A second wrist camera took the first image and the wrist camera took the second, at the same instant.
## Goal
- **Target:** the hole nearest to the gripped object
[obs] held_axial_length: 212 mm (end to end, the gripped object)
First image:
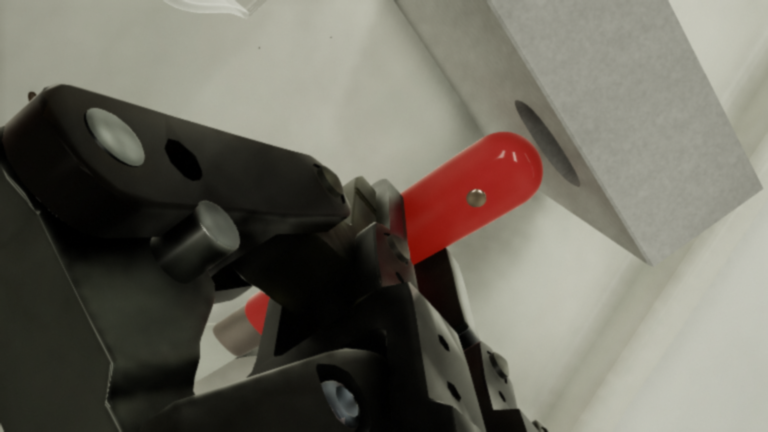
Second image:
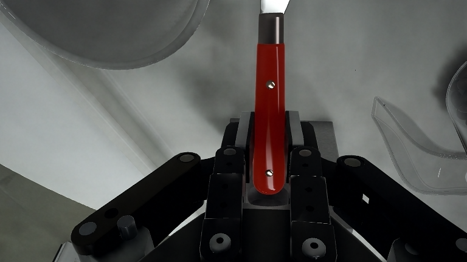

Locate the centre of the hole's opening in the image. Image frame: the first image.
(547, 143)
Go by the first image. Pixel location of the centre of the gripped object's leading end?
(536, 150)
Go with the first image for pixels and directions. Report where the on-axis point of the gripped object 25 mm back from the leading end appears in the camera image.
(446, 205)
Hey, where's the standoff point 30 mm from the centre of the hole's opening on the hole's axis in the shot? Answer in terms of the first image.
(440, 222)
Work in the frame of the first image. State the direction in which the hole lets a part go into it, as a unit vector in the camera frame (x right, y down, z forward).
[0.80, -0.59, -0.07]
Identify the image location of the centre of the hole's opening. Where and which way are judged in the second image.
(268, 196)
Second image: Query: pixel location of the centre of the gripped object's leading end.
(268, 192)
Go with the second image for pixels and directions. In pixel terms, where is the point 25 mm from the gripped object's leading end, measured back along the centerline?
(269, 154)
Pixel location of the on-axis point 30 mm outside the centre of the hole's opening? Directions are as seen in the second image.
(270, 159)
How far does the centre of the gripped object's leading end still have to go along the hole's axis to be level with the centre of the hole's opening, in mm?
2.6 mm
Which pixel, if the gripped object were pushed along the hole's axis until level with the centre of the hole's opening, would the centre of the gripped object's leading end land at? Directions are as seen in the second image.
(268, 195)
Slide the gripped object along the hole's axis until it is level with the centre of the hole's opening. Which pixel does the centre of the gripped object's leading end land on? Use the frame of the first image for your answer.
(546, 143)
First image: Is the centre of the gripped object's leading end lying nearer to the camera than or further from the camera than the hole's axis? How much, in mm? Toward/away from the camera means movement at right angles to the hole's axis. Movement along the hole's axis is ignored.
0.4 mm further
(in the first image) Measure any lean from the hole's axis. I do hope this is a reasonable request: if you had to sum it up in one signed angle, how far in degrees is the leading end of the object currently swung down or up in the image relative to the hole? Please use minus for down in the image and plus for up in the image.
-5°
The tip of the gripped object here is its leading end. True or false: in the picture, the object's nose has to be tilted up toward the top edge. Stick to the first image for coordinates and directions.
True
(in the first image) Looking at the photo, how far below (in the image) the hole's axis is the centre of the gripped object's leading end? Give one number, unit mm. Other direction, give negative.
-0.2
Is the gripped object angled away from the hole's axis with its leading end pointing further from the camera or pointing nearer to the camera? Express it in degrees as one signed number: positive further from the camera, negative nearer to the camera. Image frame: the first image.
-16
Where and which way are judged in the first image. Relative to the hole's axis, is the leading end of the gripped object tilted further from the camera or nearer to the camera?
nearer
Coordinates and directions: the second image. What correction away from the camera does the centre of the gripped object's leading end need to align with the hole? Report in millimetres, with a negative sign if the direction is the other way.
-0.5
